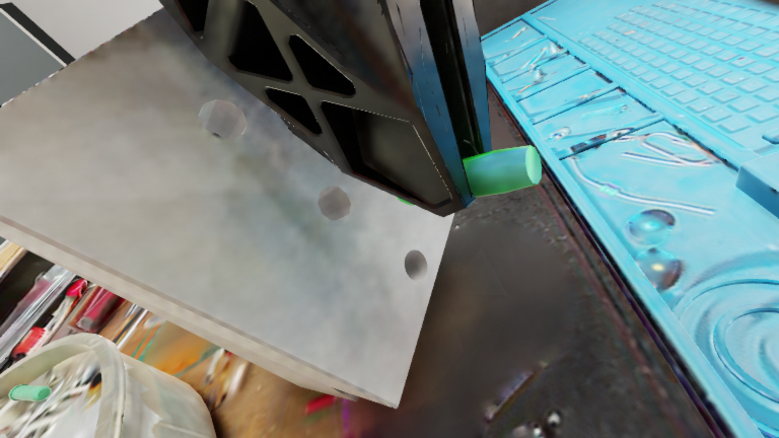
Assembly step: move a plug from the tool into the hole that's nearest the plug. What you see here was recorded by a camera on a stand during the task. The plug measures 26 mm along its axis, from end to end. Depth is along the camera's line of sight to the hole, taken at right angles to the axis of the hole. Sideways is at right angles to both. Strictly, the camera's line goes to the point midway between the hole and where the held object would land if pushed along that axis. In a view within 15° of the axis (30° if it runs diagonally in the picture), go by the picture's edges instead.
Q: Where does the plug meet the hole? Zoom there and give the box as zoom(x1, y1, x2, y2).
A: zoom(320, 40, 610, 330)
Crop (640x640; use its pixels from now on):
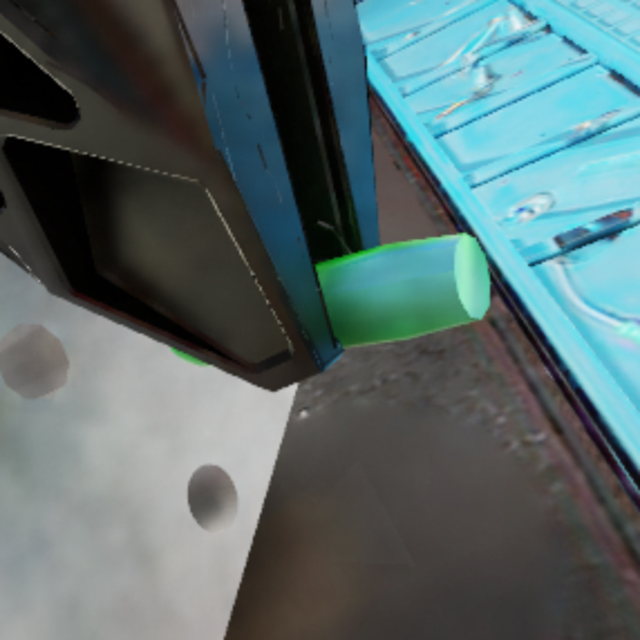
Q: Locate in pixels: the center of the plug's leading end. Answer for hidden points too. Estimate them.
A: x=185, y=336
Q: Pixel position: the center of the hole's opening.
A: x=34, y=361
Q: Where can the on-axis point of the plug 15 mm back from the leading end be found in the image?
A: x=323, y=308
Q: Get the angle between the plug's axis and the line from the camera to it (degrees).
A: 47.0
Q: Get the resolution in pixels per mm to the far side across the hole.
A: 7.2
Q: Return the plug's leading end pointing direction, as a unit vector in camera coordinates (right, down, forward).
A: [-0.69, 0.08, 0.72]
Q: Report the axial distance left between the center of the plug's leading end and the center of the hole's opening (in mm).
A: 23.0
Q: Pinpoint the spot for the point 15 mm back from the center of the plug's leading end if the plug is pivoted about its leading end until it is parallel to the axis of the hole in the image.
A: x=311, y=277
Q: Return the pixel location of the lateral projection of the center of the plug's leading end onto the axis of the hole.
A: x=155, y=292
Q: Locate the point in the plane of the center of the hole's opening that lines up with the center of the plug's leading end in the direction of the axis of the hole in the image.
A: x=59, y=395
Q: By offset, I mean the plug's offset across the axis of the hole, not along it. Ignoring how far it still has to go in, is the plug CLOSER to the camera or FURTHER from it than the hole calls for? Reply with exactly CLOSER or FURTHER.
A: FURTHER
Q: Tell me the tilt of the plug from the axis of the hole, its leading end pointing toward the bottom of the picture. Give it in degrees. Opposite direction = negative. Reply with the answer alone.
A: -10.1
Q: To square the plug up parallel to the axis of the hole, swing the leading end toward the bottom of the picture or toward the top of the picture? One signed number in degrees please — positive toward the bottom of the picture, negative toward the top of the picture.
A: +10.1
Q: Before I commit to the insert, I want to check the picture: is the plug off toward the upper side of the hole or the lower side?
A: It's off toward the lower side in the picture.
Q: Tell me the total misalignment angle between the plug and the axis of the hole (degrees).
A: 10.1
